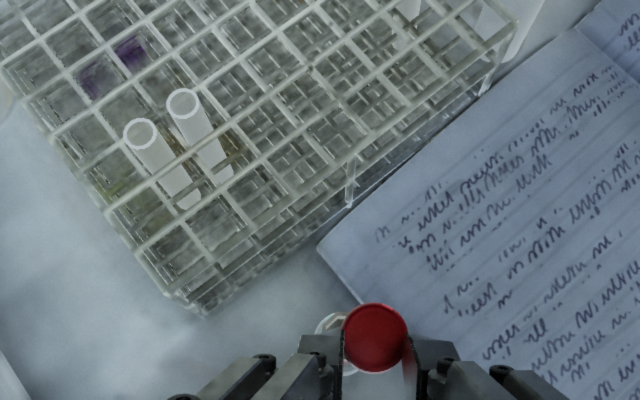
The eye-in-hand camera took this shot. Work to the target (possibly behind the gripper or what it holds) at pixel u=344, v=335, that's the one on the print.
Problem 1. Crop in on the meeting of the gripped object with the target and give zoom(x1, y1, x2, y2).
zoom(270, 200, 470, 400)
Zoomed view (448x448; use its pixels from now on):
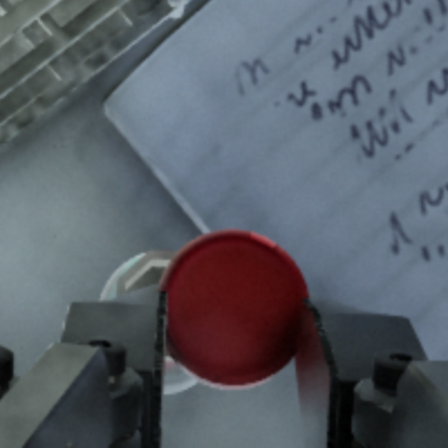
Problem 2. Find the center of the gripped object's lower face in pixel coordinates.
[230, 314]
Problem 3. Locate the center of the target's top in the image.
[167, 302]
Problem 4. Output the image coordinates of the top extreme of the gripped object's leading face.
[228, 240]
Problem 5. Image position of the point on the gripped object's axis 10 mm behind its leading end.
[232, 307]
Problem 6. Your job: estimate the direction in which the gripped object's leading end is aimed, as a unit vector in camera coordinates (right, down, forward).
[0.05, 0.30, 0.95]
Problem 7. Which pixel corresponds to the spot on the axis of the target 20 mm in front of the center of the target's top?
[171, 288]
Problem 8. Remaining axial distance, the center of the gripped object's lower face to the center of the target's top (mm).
Hard to tell when looking along the axis: probably 0 to 12 mm. A look from the side would settle it.
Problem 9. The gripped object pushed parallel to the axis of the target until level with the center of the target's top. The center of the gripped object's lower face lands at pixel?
[228, 317]
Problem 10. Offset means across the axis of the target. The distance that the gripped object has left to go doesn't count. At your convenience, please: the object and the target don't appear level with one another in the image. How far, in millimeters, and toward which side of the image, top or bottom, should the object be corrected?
Toward the top, 2.3 mm
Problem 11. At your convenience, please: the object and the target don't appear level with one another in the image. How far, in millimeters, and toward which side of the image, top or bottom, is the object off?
Toward the bottom, 2.3 mm
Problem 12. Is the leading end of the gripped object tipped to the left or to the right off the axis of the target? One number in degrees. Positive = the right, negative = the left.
+2
